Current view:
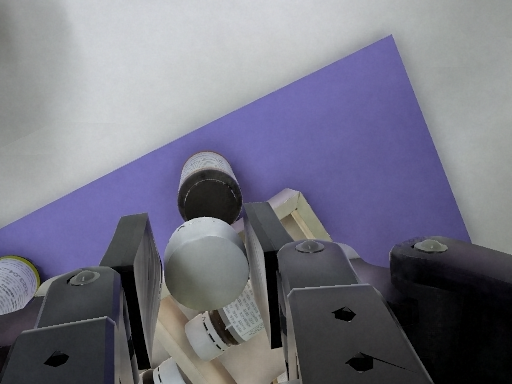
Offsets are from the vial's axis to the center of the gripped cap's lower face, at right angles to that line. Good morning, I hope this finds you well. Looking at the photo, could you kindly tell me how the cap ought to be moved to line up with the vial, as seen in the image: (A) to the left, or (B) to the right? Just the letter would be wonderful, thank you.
B
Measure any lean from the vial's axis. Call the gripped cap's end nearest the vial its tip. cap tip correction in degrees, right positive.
2
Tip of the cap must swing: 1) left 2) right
2
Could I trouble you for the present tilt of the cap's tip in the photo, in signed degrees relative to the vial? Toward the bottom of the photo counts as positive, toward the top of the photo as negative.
-7°
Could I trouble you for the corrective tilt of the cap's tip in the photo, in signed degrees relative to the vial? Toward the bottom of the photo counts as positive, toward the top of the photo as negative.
+7°
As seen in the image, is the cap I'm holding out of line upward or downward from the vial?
downward
